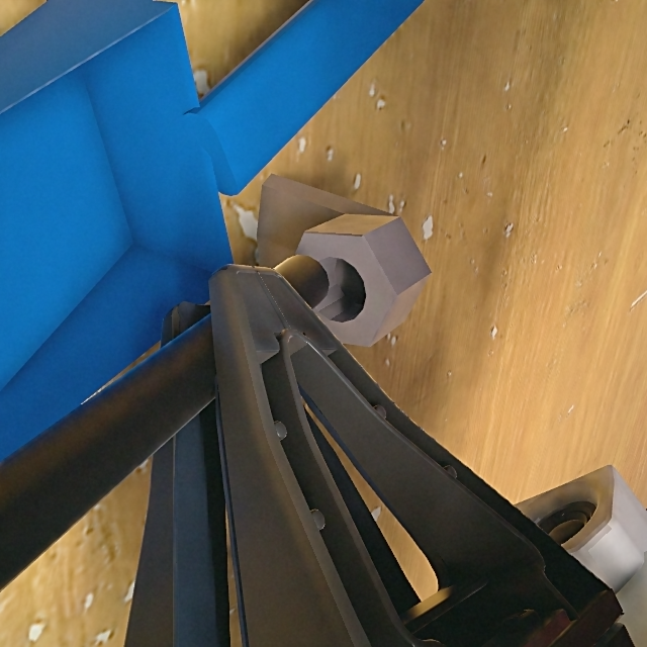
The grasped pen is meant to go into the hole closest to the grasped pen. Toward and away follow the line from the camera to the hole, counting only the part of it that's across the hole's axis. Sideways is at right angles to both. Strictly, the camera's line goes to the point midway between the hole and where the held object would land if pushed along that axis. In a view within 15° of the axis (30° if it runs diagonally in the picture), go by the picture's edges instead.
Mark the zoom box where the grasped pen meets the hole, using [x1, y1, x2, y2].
[220, 170, 410, 360]
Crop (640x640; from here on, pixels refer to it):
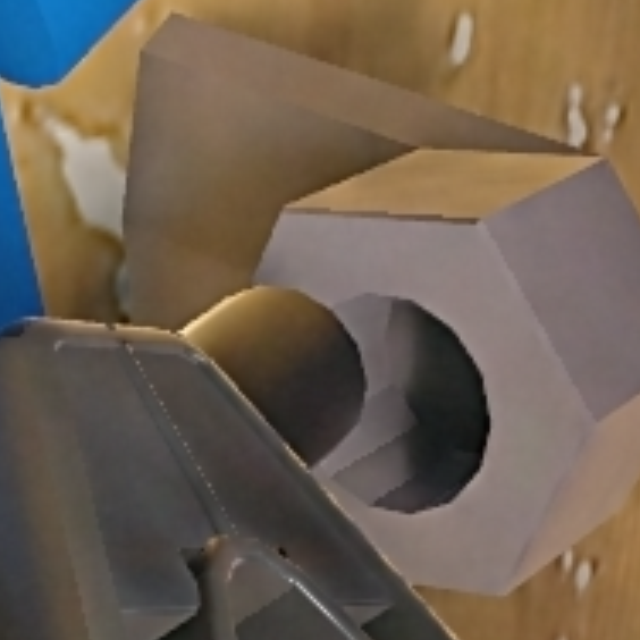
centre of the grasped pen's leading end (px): [288, 368]
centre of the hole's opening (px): [389, 405]
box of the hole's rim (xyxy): [293, 294, 490, 511]
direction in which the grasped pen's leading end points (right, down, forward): [0.38, -0.37, 0.85]
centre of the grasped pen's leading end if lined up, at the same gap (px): [287, 463]
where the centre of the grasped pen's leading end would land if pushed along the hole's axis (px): [392, 314]

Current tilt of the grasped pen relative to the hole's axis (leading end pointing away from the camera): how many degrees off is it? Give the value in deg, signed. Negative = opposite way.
6

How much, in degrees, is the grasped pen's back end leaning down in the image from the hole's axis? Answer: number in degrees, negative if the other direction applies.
6

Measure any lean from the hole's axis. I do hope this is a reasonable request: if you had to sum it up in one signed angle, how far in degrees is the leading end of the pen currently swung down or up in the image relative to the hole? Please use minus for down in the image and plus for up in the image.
+6°
